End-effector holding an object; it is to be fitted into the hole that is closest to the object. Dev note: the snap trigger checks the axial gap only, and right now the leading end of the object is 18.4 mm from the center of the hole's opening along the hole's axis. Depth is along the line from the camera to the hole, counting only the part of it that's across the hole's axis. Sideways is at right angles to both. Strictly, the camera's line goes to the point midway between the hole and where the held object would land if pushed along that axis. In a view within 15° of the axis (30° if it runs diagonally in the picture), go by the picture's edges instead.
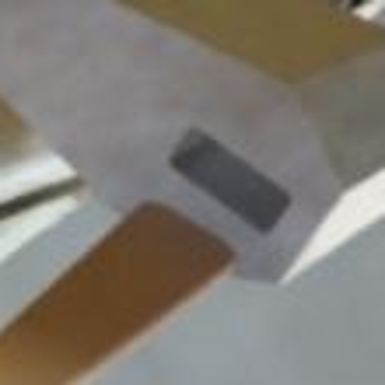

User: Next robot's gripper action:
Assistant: Swing the object's rear end 4° toward the top of the picture and 3° to the far side, pivoting on its leading end. Turn it 4° clockwise, as seen from its rear end. Move the object 3.2 mm toward the top of the picture. Then guide it straight in.

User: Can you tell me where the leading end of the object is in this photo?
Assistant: (191, 233)

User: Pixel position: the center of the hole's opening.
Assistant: (229, 179)

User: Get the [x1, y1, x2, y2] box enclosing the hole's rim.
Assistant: [165, 123, 294, 237]

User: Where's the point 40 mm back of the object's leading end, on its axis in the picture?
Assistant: (67, 337)

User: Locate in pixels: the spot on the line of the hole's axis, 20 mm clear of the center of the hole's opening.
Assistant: (164, 212)

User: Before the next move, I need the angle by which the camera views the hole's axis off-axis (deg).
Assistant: 22°

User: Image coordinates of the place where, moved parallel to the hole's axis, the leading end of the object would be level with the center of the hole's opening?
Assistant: (249, 201)

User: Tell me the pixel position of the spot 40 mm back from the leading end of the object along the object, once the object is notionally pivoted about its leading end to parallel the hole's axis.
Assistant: (30, 322)
